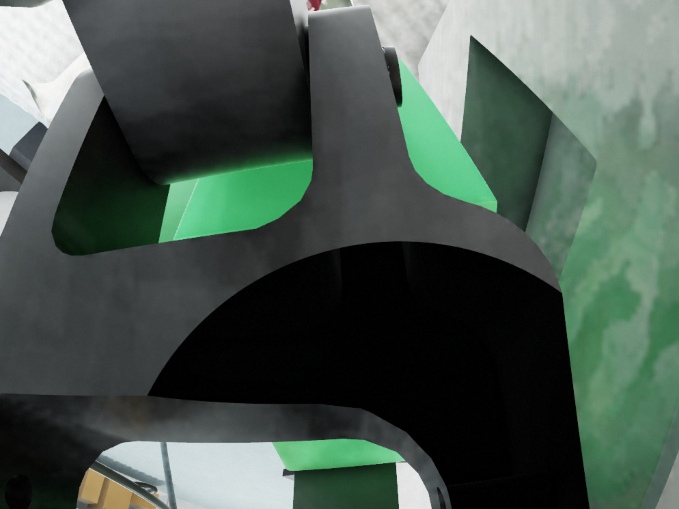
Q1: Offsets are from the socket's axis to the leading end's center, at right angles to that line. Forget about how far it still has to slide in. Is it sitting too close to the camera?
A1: No
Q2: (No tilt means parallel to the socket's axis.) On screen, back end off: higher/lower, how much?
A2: Lower, 8°
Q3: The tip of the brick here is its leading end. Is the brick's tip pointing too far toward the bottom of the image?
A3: No
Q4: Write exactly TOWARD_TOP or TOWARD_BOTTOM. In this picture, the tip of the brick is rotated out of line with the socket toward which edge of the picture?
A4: TOWARD_TOP
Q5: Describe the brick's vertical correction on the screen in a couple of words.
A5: Move it up
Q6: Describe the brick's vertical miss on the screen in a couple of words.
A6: Too far down
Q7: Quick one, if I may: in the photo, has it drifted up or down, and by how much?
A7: Down, 3 mm
